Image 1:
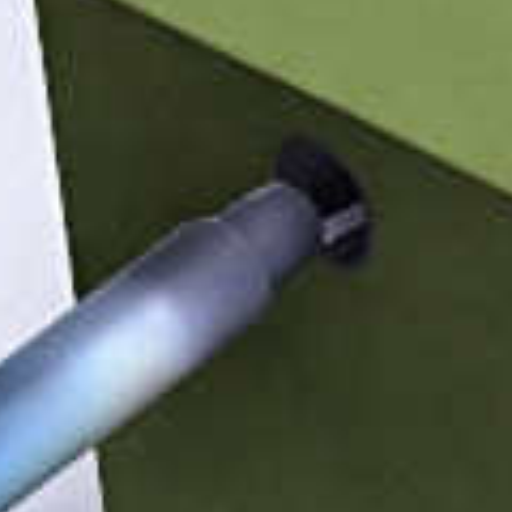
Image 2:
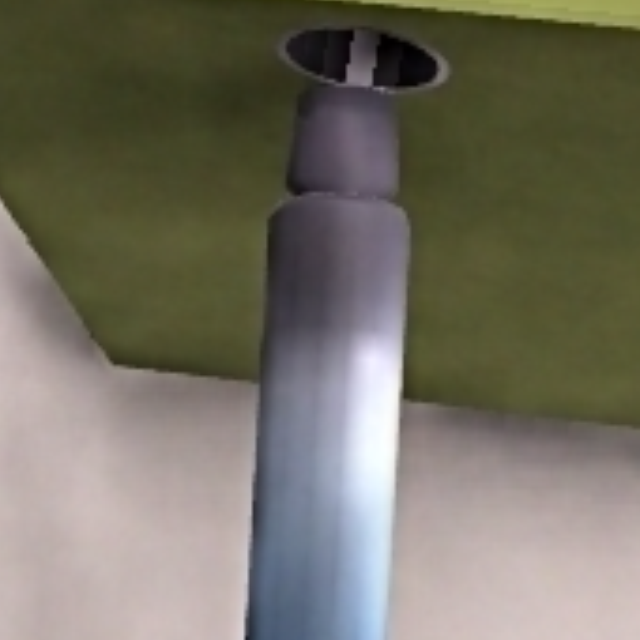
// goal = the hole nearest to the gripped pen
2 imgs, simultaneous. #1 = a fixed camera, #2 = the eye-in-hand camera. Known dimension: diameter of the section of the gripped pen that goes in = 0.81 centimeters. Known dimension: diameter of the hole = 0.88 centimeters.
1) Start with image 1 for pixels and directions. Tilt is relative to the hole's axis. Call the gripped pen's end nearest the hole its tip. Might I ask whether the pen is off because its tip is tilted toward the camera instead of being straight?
No
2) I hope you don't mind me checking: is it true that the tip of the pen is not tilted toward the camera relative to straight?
Yes
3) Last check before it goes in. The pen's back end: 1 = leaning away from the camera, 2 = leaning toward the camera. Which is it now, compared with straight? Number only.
2
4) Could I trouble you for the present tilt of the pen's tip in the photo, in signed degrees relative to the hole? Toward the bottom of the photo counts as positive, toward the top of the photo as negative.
-6.8°
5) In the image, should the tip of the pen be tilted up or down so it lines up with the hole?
down
